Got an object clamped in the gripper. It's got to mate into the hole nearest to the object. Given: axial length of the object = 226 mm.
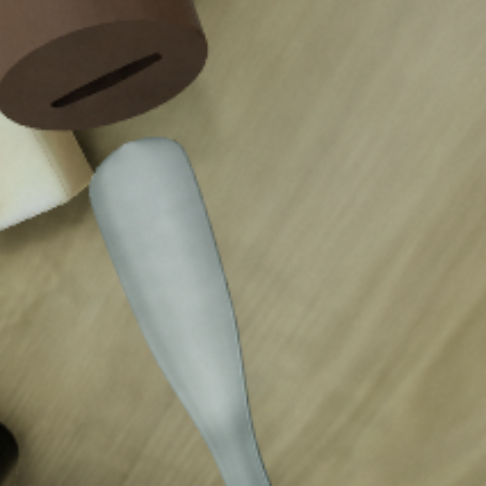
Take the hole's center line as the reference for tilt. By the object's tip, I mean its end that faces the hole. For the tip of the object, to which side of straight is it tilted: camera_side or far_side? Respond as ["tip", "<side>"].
["tip", "far_side"]

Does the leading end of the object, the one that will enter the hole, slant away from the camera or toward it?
away

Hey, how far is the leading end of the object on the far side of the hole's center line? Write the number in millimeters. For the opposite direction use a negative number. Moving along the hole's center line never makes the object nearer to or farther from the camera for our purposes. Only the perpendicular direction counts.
-4.1

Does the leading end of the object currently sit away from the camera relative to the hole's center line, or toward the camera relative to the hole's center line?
Toward

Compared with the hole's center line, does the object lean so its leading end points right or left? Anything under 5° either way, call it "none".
none
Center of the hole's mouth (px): (105, 81)
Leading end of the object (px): (127, 144)
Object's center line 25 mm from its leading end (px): (168, 260)
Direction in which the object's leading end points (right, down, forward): [-0.34, -0.94, 0.08]
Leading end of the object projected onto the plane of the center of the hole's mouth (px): (103, 72)
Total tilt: 2°
